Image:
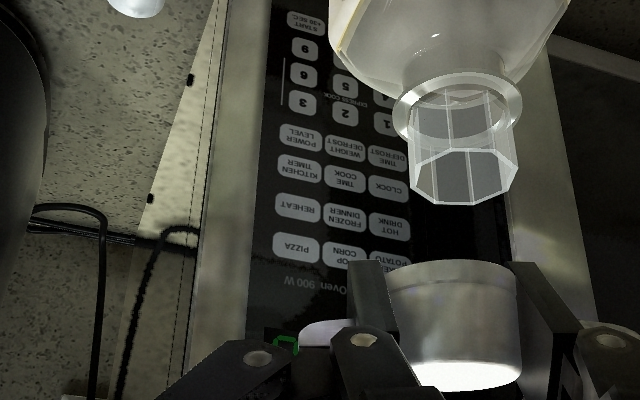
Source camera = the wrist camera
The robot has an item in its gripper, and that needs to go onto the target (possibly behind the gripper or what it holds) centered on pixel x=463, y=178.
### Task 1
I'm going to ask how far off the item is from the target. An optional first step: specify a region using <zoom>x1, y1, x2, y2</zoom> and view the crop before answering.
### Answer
<zoom>220, 30, 590, 400</zoom>
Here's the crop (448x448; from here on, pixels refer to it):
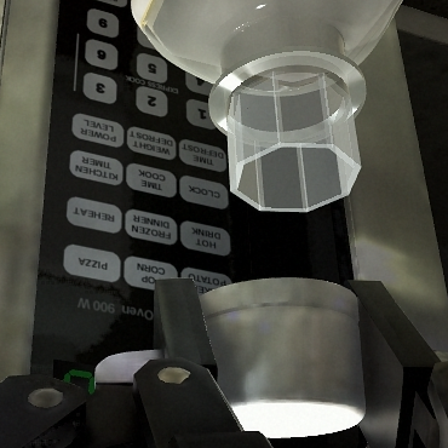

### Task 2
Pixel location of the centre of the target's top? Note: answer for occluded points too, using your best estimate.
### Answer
(294, 179)

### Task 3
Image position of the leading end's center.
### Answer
(271, 307)

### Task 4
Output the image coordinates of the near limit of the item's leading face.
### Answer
(267, 276)

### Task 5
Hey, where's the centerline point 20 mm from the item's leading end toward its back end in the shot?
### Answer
(279, 413)

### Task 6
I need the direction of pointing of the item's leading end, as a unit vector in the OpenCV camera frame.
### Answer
[0.00, -0.90, 0.44]

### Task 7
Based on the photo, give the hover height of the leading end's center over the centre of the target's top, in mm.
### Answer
27 mm

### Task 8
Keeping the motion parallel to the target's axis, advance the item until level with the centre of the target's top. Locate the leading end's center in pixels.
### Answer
(262, 187)

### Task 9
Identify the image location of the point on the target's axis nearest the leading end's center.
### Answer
(306, 301)

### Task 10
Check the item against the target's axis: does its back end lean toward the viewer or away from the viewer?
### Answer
away

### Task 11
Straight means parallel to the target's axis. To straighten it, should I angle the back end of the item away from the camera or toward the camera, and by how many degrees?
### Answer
Toward the camera, 5 degrees

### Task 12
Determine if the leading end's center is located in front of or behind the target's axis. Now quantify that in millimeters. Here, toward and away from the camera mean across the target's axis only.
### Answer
behind, 2 mm

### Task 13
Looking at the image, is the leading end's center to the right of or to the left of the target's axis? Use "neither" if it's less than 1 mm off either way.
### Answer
left
